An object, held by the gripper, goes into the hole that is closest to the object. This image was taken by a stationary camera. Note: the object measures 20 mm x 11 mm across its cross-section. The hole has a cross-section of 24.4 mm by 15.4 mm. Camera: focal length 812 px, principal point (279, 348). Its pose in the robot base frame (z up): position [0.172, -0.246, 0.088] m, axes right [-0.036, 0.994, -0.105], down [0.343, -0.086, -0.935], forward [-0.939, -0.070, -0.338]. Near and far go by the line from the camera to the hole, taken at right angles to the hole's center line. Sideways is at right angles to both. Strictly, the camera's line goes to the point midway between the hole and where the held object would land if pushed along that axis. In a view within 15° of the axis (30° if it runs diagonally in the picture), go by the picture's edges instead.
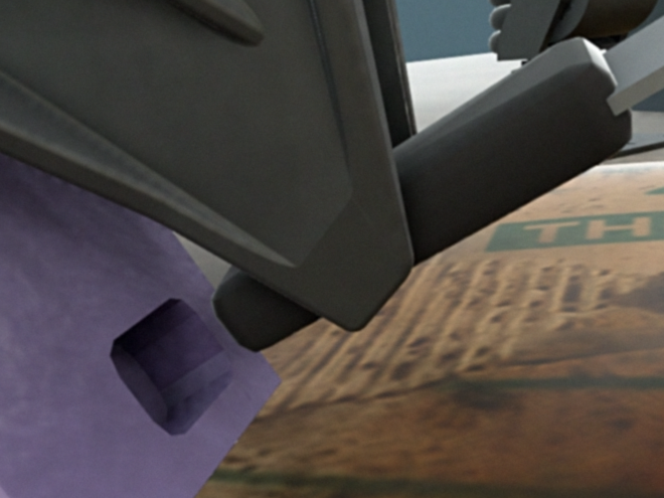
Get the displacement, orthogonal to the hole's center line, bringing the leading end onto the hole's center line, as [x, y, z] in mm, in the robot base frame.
[8.7, -1.9, -1.1]
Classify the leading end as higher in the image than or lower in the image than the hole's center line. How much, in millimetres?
higher, 1.8 mm
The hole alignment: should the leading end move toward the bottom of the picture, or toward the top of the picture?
down
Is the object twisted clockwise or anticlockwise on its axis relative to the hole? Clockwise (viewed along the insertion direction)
anticlockwise
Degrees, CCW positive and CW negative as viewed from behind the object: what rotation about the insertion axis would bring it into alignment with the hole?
-10°
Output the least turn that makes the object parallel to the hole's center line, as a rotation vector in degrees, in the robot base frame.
[2, -1, 1]
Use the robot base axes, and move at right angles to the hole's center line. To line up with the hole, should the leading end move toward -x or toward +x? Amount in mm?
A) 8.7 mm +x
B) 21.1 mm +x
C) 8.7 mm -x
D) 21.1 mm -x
A
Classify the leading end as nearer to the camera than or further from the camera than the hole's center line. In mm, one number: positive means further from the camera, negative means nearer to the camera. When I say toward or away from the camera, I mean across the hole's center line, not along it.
8.8
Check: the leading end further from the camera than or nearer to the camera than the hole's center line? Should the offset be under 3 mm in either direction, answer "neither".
further
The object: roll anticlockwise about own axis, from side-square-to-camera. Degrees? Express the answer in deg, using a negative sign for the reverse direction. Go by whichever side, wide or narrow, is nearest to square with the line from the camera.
15
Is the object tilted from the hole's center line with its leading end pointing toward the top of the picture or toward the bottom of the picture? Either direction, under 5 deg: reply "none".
none
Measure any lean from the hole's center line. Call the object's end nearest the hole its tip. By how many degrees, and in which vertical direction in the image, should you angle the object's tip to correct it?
3° down
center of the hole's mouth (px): (177, 362)
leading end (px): (238, 305)
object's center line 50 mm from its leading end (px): (564, 109)
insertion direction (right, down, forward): [-0.75, 0.47, 0.46]
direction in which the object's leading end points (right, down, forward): [-0.77, 0.43, 0.47]
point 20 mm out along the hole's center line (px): (285, 290)
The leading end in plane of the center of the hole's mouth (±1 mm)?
no
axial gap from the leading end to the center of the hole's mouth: 8.4 mm
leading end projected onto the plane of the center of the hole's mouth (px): (197, 333)
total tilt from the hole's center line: 3 deg
